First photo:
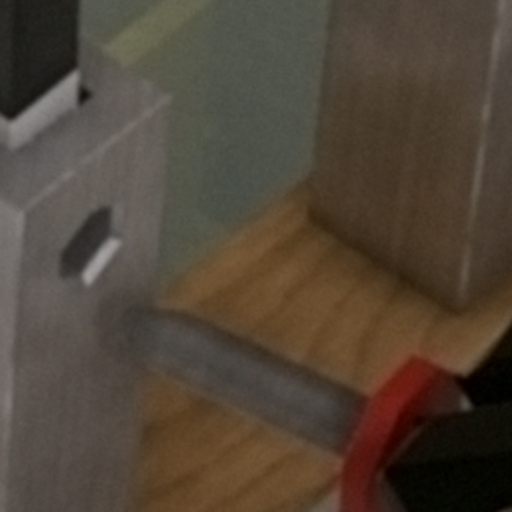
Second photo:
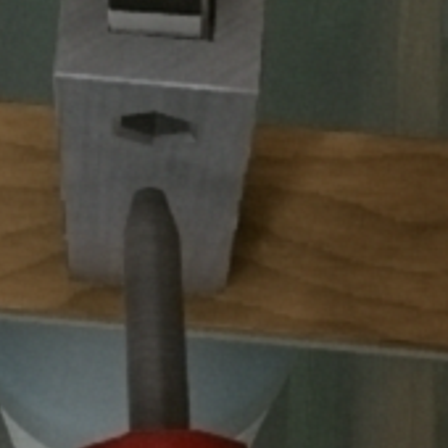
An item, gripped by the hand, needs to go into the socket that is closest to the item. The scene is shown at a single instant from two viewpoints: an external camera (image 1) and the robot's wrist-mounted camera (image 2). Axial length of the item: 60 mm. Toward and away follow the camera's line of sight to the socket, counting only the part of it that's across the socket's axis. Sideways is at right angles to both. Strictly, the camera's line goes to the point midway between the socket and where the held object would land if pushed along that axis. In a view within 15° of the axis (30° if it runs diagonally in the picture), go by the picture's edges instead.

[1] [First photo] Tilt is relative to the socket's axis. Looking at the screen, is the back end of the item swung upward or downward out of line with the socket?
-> upward
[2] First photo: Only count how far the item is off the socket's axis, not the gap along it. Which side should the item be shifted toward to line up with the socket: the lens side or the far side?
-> the lens side
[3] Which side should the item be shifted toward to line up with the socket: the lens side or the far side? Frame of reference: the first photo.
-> the lens side
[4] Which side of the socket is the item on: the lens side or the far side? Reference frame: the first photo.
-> the far side
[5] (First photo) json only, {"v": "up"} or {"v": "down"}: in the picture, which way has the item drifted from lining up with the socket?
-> {"v": "down"}
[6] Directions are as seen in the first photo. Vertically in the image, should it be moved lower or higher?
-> Higher
